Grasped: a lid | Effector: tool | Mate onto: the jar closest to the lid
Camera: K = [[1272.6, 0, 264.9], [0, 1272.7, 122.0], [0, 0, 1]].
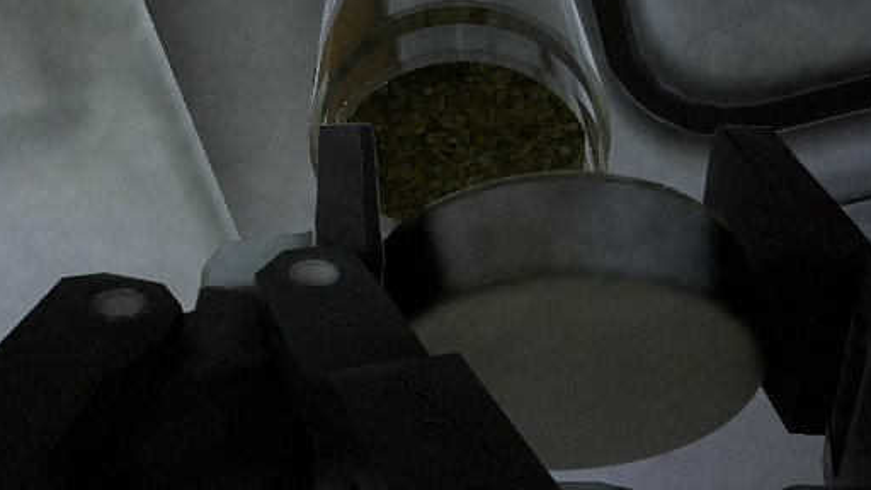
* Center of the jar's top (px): (460, 182)
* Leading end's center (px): (551, 286)
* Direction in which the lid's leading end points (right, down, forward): [0.05, -0.75, 0.66]
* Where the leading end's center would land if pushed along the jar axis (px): (535, 191)
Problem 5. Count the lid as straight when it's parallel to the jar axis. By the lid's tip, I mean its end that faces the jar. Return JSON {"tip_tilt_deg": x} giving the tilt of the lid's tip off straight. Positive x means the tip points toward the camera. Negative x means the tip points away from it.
{"tip_tilt_deg": 23}
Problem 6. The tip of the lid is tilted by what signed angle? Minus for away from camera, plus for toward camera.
+23°
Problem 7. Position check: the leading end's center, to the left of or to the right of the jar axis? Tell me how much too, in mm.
10 mm right
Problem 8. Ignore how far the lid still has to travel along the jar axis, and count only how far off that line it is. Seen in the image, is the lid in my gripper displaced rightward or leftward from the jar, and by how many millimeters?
Rightward, 10 mm
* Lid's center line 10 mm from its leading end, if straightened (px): (560, 334)
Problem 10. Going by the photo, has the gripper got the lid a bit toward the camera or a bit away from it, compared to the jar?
A bit away from the camera, 3 mm.
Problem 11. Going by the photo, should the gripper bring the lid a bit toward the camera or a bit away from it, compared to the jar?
A bit toward the camera, 3 mm.
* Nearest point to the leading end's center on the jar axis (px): (467, 275)
